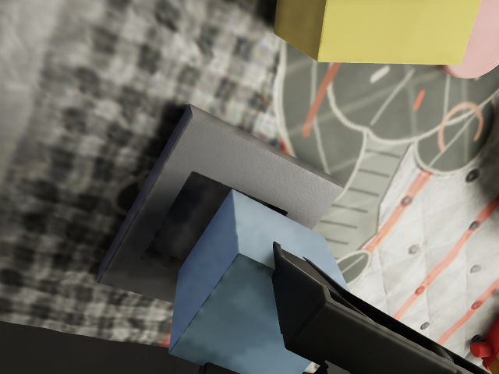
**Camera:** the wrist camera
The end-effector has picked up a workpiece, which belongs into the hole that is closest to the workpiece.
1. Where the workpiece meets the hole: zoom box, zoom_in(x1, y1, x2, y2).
zoom_in(50, 64, 360, 374)
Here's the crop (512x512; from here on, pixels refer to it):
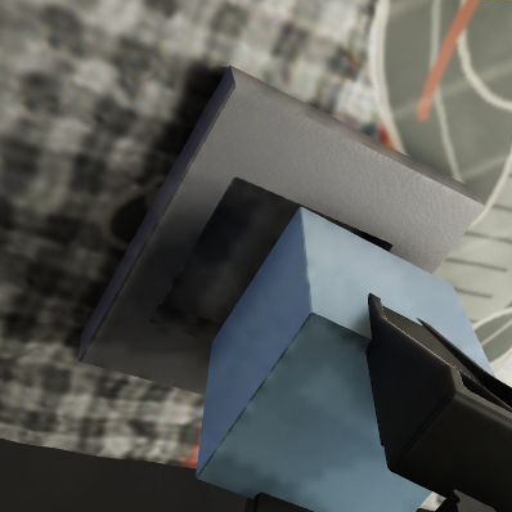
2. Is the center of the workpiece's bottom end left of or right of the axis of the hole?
Right
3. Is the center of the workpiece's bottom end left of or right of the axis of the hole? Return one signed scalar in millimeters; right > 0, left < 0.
+15.9
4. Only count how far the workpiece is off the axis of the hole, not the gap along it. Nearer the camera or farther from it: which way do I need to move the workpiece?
Nearer the camera.
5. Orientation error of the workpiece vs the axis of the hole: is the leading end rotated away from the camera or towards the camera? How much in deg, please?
Away, 7°
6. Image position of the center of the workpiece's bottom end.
(331, 313)
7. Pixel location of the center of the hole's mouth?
(272, 283)
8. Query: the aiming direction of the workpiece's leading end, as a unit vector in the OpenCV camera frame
[-0.08, -0.42, 0.91]
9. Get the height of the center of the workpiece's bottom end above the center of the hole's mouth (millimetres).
7.5 mm
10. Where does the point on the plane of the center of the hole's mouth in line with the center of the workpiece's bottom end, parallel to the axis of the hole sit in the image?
(327, 300)
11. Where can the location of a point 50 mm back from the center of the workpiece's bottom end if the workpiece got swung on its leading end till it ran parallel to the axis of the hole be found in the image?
(372, 426)
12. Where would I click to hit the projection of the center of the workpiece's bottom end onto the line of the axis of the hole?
(276, 296)
